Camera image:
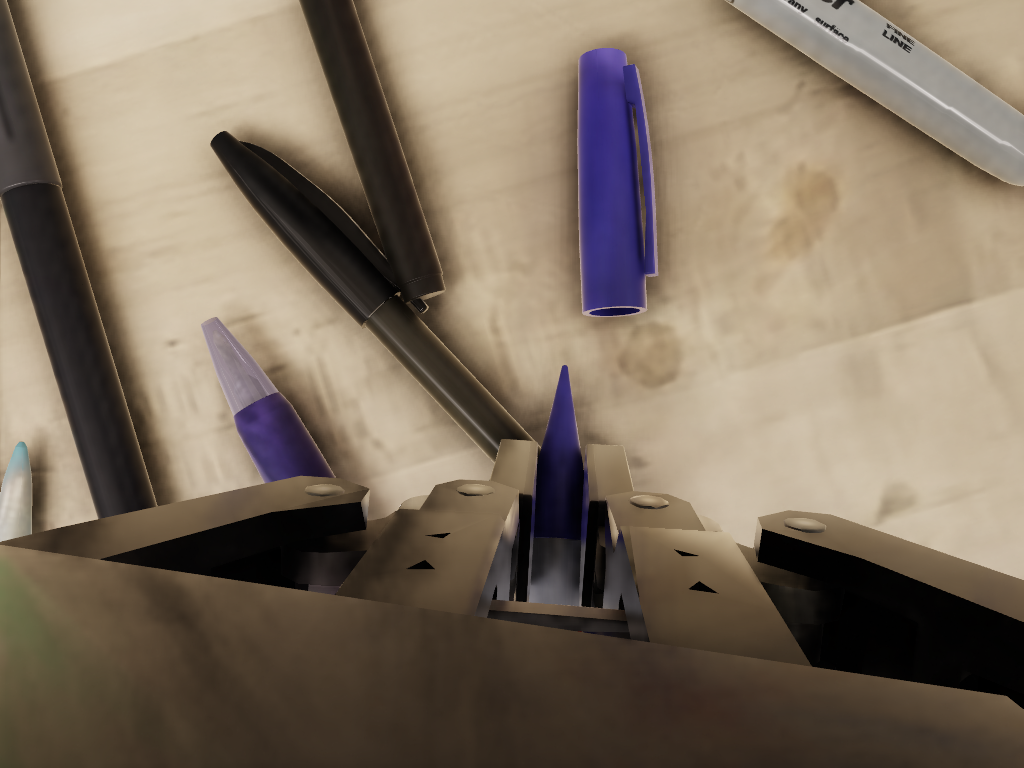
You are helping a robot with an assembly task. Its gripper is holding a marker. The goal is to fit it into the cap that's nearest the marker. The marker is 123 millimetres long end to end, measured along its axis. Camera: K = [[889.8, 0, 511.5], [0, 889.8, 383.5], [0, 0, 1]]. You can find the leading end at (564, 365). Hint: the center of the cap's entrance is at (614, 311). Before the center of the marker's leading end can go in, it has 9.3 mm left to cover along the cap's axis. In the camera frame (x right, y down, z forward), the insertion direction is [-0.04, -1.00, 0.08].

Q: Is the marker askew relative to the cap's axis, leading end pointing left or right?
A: right

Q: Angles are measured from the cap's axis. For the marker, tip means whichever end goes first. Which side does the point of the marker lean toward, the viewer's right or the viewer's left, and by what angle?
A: The viewer's right, 5°

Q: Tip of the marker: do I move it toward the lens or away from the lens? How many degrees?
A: Toward the lens, 11°

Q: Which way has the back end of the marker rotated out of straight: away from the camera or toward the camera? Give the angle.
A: Toward the camera, 11°

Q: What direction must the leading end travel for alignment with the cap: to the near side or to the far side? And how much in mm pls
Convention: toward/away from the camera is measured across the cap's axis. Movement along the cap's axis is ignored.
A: 1 mm to the near side

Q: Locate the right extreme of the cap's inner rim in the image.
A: (640, 310)

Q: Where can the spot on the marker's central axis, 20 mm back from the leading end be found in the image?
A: (559, 472)

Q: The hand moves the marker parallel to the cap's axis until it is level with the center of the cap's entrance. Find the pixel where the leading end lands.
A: (562, 315)

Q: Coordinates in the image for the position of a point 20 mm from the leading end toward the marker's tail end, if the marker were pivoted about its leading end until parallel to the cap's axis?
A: (569, 474)
